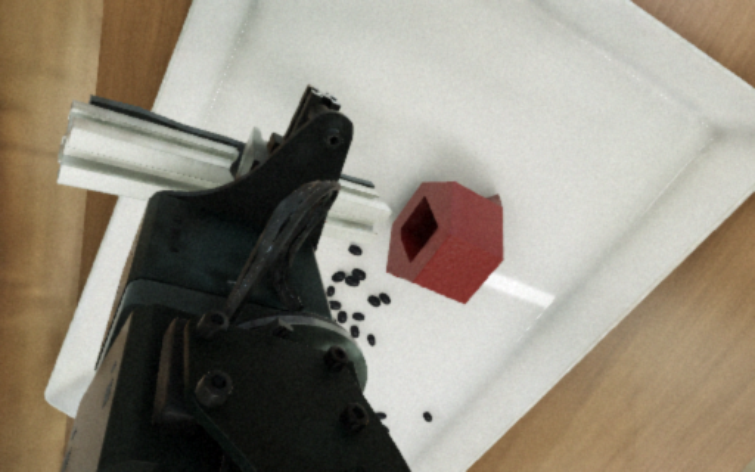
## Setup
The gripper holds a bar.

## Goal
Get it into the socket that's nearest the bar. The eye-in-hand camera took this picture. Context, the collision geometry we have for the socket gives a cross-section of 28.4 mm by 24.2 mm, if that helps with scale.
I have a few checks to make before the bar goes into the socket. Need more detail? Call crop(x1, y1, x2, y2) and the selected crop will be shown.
crop(120, 0, 450, 330)
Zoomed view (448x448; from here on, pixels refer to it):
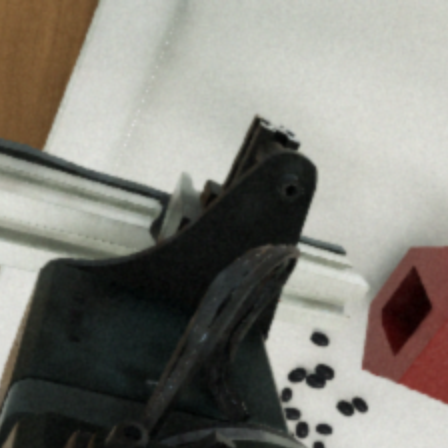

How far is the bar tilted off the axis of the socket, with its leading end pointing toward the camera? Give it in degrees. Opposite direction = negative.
-15.9

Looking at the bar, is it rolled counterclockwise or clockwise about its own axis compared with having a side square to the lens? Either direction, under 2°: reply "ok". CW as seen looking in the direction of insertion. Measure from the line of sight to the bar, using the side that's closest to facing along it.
Clockwise

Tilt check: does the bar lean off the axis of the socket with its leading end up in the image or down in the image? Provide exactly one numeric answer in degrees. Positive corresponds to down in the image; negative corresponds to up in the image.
-8.6

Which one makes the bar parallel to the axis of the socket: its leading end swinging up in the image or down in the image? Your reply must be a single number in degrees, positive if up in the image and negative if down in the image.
-8.6

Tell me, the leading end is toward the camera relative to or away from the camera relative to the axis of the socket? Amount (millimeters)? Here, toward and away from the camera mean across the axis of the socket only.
Away, 2.3 mm

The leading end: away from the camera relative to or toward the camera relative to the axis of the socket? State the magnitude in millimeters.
Away, 2.3 mm
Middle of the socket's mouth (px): [404, 310]
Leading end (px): [342, 289]
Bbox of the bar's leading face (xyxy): [313, 245, 373, 334]
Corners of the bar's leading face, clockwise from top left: [341, 245], [373, 285], [342, 334], [313, 292]
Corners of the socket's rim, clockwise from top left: [414, 265], [434, 305], [394, 357], [378, 314]
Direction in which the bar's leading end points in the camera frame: [0.76, 0.16, 0.63]
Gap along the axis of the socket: 24.6 mm
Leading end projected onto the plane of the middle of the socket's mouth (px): [398, 315]
